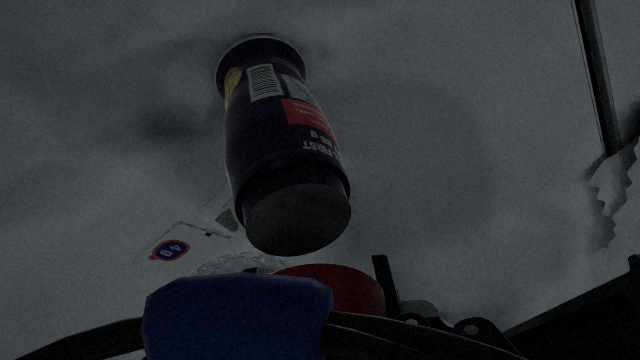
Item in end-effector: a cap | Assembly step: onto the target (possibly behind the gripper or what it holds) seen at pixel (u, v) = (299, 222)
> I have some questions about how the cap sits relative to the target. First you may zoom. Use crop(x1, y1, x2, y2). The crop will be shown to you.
crop(210, 130, 440, 360)
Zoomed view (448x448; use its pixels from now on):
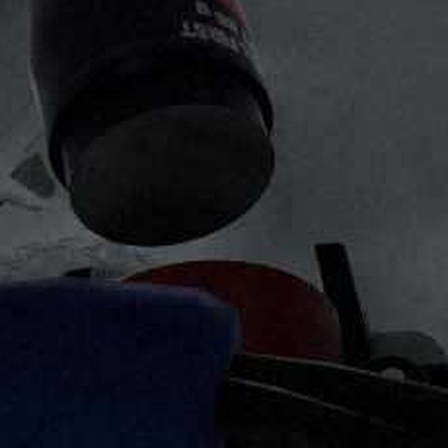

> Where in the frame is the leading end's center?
(205, 339)

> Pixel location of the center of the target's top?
(173, 180)

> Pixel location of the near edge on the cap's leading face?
(185, 260)

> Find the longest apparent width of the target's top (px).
208

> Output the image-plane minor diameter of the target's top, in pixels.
134

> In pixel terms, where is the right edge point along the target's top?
(275, 153)

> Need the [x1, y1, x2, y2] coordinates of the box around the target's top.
[69, 103, 274, 247]

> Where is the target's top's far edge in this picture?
(189, 241)

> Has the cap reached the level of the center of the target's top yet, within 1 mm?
No

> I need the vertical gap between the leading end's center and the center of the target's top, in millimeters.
29.2

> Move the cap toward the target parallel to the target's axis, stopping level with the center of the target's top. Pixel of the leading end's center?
(175, 220)

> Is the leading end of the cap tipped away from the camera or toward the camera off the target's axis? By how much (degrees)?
2° away

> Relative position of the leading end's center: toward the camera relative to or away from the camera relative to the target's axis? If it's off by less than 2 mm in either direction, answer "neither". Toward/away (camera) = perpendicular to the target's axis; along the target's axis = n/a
Away
